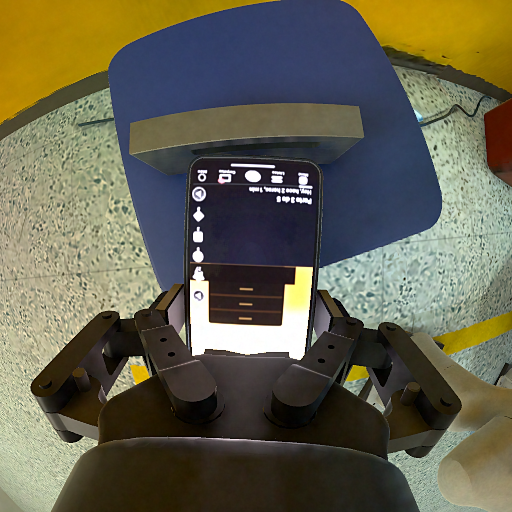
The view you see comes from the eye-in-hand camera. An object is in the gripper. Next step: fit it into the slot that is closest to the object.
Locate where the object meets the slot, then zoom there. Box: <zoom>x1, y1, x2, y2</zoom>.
<zoom>110, 120, 400, 410</zoom>
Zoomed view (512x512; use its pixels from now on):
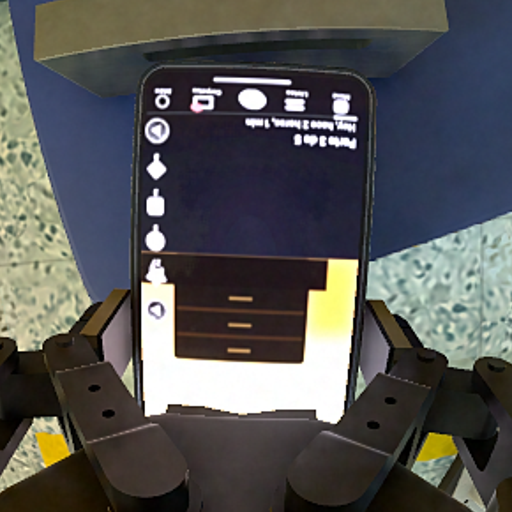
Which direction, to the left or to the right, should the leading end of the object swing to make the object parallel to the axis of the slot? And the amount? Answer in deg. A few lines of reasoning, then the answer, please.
Leading end at [257, 64]
50 mm back along its center line: [251, 218]
If it were straight, that would be at [268, 218]
The difference has a component of 17.9 px to the left
At about 3.15 px/mm, that's 17.9 / 3.15 = 5.7 mm
Its tail end leans asin(5.7 / 50) = 7° that way, so its leading end points to the right
=> left, 7°
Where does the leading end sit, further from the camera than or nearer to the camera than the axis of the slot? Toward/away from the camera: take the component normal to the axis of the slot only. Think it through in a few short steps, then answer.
Leading end at [257, 64], slot at [257, 47]
Gap along the axis ≈ 7.7 mm
Pushed straight in, it lands at [256, 42]
Its miss has a component of 5.2 px nearer to the camera
Scale that way ≈ 0.92 px/mm
Offset = 5.2 / 0.92 = 5.7 mm
=> nearer
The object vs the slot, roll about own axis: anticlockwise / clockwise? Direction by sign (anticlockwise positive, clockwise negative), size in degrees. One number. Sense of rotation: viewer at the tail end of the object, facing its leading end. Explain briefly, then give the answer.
Across its leading end, its midline runs from [155, 63] to [360, 71]
Matched to the slot, that would run from [155, 62] to [360, 71]
So it's rolled about 0°
=> 0
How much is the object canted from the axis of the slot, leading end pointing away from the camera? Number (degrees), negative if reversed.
0
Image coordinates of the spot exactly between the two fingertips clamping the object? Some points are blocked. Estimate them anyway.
[247, 317]
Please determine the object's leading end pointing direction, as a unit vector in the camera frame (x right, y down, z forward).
[0.04, -0.99, -0.12]
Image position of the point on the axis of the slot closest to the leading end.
[259, 68]
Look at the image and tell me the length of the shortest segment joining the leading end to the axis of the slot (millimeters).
5.6 mm
